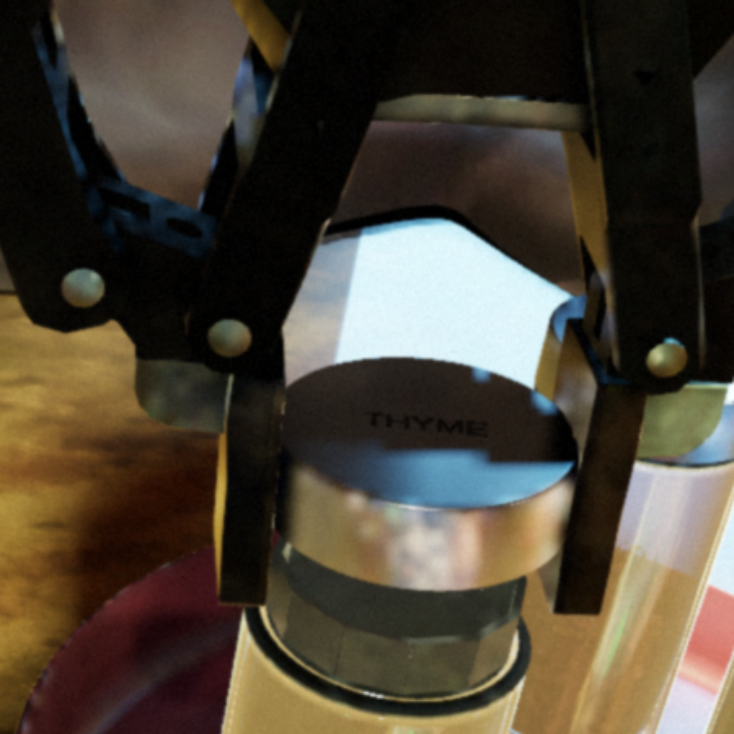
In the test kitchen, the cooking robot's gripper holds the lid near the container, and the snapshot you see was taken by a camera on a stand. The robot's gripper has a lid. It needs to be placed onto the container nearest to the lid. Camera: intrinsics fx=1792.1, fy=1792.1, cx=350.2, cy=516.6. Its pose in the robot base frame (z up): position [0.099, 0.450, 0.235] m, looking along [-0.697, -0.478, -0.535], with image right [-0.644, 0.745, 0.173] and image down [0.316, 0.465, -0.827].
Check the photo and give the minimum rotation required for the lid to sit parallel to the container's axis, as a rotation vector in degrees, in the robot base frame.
[-5, -3, 0]

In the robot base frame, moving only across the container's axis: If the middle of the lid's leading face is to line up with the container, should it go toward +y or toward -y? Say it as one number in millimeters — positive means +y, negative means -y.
-0.9

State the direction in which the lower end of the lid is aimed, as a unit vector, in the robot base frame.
[-0.05, 0.08, -1.00]

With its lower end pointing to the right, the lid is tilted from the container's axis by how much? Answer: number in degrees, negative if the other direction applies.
5

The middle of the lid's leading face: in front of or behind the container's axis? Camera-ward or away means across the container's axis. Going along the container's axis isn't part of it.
in front

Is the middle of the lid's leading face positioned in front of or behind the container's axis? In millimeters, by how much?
in front, 1.6 mm
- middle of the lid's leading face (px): (415, 504)
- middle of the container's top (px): (401, 565)
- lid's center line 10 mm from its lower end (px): (423, 442)
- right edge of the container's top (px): (528, 594)
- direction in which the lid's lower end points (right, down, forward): [-0.08, 0.85, 0.53]
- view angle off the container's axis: 57°

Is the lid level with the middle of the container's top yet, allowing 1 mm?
no
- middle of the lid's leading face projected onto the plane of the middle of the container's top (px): (400, 571)
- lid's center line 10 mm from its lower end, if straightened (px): (429, 444)
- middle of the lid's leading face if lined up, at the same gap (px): (416, 498)
